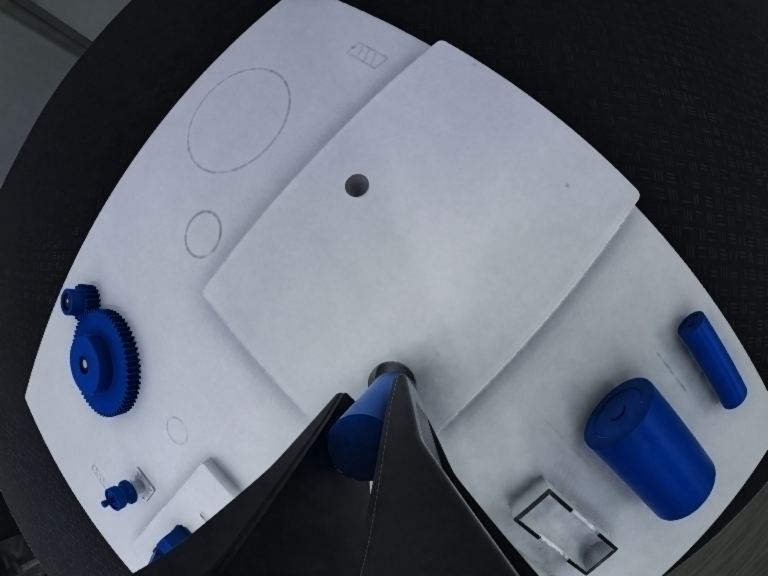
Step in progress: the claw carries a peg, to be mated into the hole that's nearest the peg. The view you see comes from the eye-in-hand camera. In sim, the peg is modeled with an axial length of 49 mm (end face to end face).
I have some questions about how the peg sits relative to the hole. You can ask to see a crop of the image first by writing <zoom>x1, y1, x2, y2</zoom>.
<zoom>320, 340, 450, 470</zoom>
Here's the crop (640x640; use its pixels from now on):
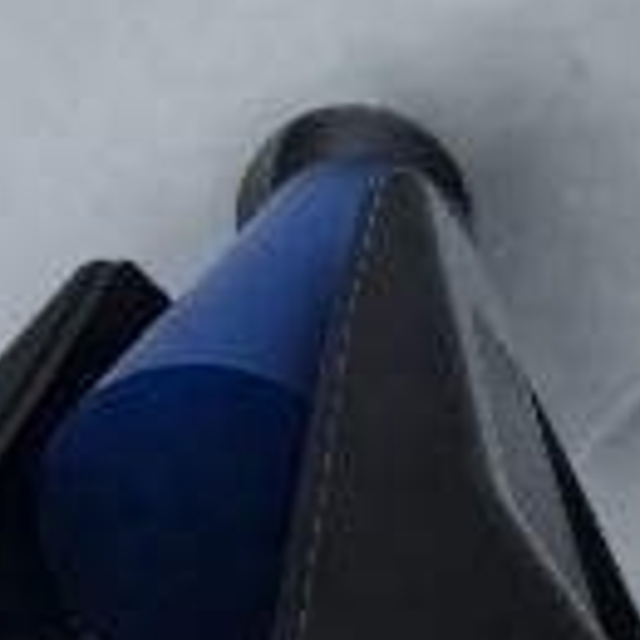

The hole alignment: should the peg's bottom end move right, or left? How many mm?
Left, 1.2 mm

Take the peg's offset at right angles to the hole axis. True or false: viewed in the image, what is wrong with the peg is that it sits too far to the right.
True

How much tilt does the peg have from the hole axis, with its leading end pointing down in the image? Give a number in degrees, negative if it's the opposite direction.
-1

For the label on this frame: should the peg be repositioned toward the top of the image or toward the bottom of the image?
Top

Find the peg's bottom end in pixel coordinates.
(364, 265)

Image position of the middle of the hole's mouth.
(352, 222)

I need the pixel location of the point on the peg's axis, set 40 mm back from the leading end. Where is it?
(244, 467)

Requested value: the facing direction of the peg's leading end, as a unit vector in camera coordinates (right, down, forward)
[0.17, 0.04, 0.98]

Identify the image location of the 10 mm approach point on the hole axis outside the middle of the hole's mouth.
(330, 253)

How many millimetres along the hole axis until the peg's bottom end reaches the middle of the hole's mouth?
Can't tell exactly when looking along the axis: probably 0 to 5 mm. A side view would settle it.

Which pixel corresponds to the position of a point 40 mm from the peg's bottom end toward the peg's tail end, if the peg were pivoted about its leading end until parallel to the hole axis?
(248, 453)

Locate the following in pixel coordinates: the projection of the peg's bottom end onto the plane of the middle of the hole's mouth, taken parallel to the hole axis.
(369, 257)
